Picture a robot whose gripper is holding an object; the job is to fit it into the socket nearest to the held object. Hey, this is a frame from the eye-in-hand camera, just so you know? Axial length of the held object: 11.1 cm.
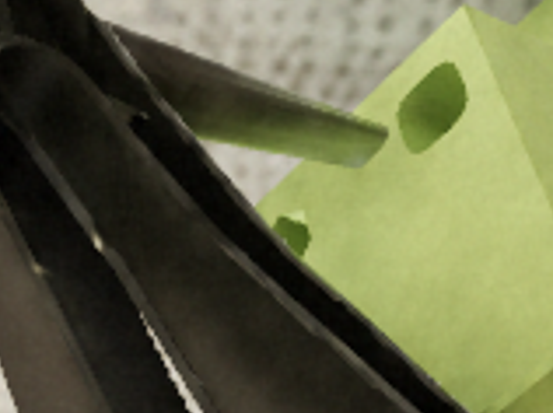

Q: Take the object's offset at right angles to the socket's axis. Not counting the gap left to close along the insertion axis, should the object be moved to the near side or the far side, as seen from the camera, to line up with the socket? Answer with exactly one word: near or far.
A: near
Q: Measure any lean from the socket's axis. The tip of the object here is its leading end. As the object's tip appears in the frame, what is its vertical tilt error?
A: Tip tilted up
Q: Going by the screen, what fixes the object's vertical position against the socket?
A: Bring it higher
